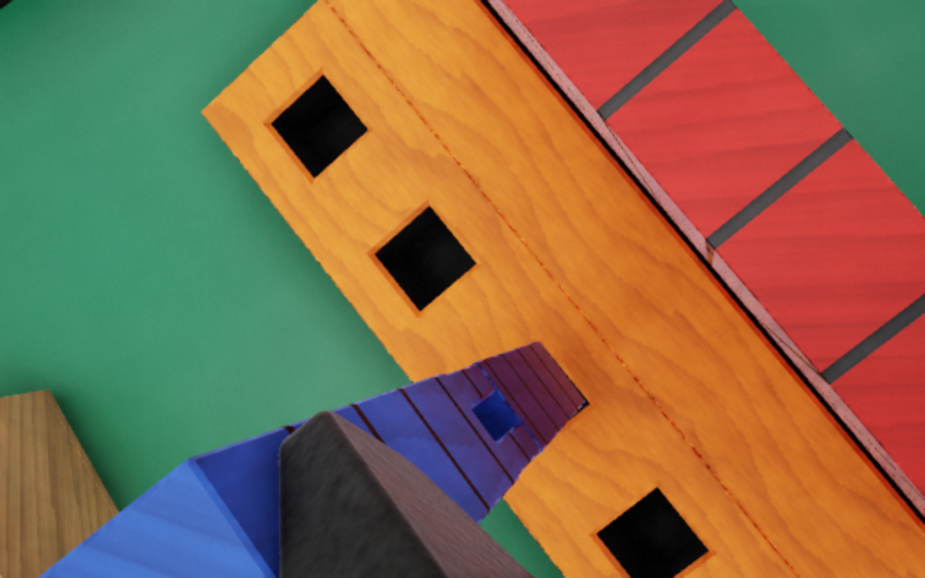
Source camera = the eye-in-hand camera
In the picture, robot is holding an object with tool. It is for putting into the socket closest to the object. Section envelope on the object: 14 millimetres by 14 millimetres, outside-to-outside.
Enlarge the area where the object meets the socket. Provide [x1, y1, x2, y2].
[450, 270, 720, 540]
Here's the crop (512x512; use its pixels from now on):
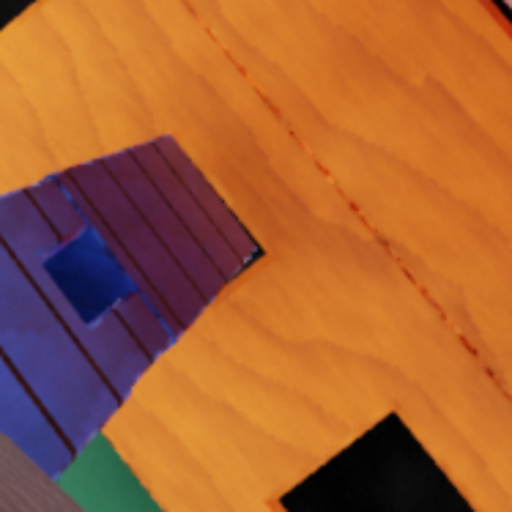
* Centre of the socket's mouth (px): (161, 241)
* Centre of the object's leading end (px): (157, 233)
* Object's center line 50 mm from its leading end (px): (61, 298)
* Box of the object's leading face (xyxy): [57, 132, 258, 334]
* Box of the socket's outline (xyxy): [54, 131, 271, 350]
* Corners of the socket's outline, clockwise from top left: (54, 228), (172, 131), (271, 255), (151, 350)
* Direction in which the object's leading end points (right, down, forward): [0.20, 0.00, 0.98]
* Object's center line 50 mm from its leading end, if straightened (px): (42, 309)
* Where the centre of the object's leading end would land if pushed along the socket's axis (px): (182, 216)
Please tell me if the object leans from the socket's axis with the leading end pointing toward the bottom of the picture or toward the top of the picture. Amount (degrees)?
Down, 1 degree
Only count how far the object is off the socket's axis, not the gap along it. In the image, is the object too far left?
No
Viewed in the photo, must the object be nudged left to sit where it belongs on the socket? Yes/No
Yes
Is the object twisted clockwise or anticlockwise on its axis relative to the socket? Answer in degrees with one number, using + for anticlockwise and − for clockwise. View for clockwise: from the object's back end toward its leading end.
-2
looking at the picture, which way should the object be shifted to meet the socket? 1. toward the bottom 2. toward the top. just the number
1
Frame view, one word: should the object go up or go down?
down
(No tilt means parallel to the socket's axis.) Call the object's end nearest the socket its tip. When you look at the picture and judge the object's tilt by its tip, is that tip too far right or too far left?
The tip is too far left.
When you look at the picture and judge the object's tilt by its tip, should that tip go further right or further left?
The tip should go further right.
